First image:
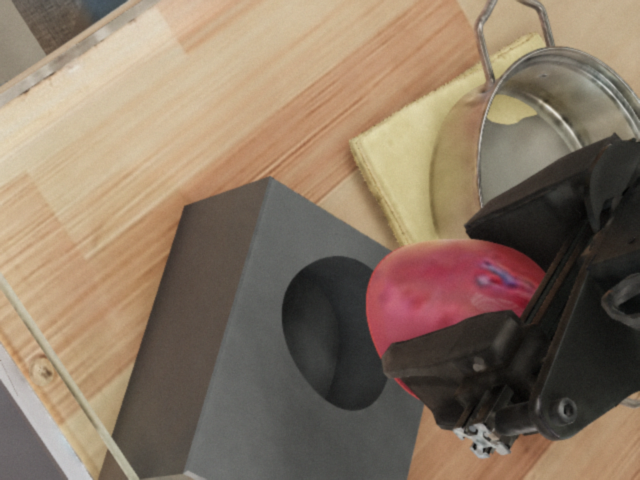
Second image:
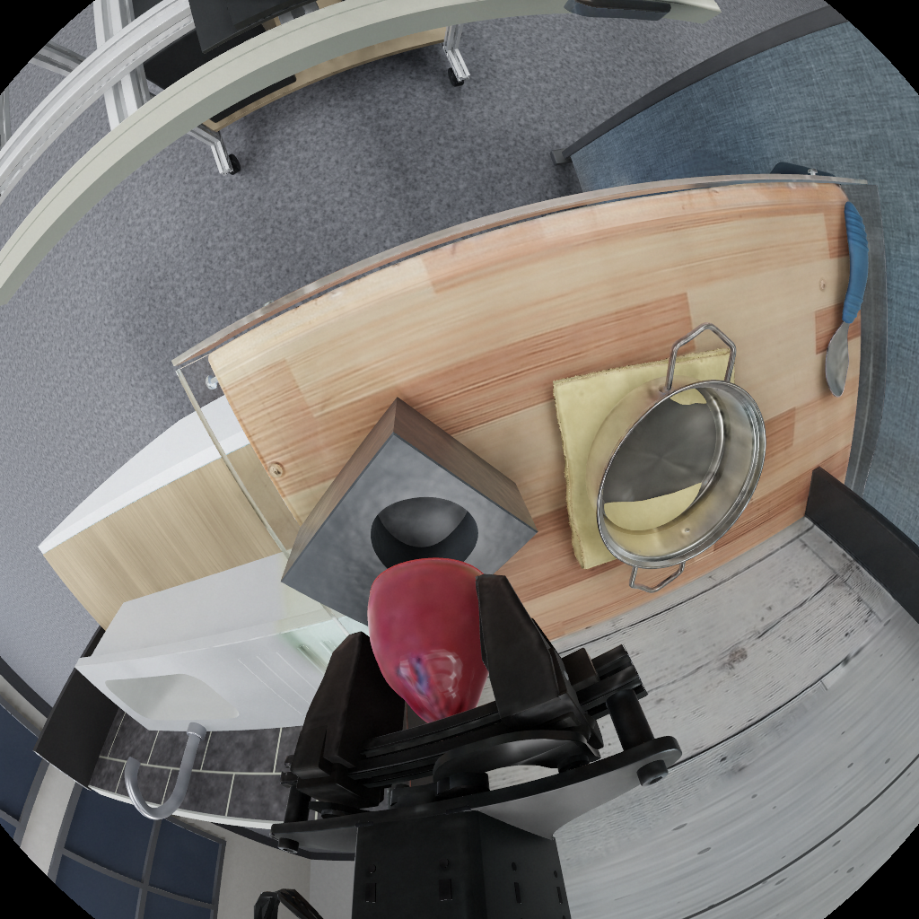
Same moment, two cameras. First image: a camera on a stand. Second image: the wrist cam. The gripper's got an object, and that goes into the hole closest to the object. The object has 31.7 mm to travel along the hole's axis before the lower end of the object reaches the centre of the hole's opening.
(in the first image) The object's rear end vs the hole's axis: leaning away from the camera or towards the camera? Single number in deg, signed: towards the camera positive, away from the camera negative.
0

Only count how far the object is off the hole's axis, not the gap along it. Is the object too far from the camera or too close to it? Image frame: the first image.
Too far from the camera, by 1 mm.

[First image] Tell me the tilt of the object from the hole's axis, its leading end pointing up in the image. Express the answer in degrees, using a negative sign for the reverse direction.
1

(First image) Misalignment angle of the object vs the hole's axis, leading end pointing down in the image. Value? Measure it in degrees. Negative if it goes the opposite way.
-1

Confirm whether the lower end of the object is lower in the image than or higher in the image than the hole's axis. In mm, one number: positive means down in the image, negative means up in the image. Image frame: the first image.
2
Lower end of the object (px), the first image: (425, 322)
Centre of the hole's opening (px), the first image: (343, 331)
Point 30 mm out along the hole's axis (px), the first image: (416, 315)
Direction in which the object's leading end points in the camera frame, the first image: [-0.64, 0.16, 0.75]
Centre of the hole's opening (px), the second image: (424, 543)
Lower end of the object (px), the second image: (430, 604)
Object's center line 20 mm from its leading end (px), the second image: (434, 651)
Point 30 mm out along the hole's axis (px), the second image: (427, 596)
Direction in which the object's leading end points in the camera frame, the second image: [-0.11, -0.45, 0.88]
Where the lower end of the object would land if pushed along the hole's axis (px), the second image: (426, 547)
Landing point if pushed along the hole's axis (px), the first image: (347, 338)

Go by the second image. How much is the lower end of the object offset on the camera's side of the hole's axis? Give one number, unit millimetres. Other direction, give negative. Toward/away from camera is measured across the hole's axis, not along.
-2

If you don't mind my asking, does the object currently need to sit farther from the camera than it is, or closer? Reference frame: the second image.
closer
